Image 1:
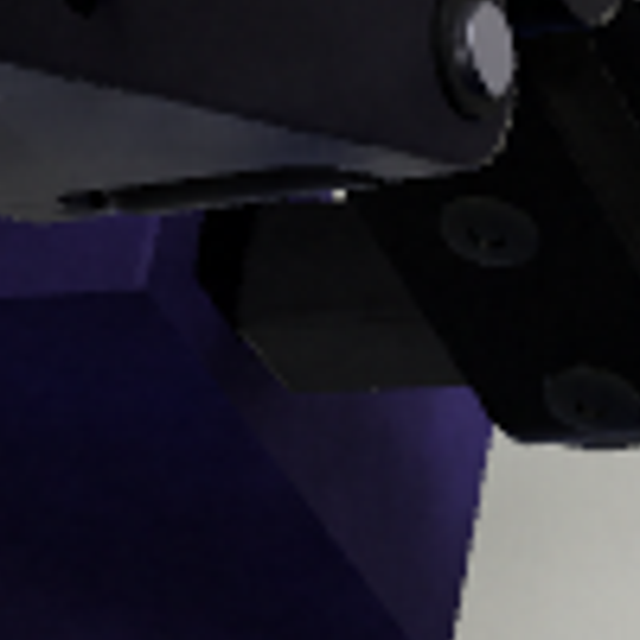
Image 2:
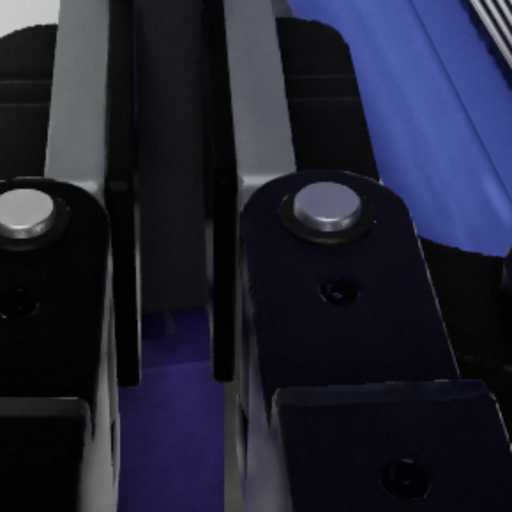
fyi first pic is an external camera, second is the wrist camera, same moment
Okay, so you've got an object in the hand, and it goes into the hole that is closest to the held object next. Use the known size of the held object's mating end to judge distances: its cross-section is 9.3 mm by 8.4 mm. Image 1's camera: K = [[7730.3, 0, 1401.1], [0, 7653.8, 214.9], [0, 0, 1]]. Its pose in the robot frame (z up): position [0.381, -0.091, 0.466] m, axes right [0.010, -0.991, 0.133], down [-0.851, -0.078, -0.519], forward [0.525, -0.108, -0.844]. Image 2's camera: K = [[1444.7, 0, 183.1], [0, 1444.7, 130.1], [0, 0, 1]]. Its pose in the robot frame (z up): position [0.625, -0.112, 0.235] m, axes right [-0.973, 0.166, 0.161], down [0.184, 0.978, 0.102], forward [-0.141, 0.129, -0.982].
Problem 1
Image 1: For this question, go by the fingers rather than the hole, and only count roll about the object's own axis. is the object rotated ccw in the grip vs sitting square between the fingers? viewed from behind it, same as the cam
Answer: yes
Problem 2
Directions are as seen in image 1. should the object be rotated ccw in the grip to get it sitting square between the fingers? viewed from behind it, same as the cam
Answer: no
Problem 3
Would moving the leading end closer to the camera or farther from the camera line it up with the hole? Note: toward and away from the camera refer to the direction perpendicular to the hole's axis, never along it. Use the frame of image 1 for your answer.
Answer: farther
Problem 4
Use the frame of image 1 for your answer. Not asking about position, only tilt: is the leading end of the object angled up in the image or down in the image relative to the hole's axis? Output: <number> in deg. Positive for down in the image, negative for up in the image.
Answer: +0.9
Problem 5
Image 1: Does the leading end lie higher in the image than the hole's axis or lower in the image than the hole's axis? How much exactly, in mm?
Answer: 3.7 mm lower
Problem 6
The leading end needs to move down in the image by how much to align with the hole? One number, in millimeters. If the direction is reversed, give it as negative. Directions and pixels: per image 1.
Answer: -3.7
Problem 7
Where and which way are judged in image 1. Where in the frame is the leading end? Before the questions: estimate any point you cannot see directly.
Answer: x=270, y=299
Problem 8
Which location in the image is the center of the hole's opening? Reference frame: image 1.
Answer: x=242, y=238
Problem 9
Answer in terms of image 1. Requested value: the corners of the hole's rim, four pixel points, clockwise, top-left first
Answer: x=224, y=109, x=292, y=204, x=259, y=366, x=190, y=272
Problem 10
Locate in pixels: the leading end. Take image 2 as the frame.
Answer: x=164, y=291
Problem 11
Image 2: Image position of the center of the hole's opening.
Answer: x=119, y=314
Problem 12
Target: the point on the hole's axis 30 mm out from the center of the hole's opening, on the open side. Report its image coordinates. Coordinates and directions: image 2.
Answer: x=109, y=72
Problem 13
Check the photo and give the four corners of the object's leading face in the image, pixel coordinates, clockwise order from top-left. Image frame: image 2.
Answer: x=119, y=274, x=194, y=264, x=211, y=308, x=133, y=319
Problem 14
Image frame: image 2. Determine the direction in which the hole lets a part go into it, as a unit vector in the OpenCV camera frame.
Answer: [0.01, 0.87, 0.49]
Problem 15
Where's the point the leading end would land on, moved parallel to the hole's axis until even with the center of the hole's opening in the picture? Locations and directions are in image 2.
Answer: x=165, y=313
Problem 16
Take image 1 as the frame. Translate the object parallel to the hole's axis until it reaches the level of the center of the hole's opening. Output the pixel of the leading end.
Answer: x=221, y=302
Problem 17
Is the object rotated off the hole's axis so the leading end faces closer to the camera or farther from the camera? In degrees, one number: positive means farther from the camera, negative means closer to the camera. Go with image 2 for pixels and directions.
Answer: +0.7
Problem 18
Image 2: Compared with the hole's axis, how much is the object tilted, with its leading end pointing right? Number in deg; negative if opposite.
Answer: +0.5
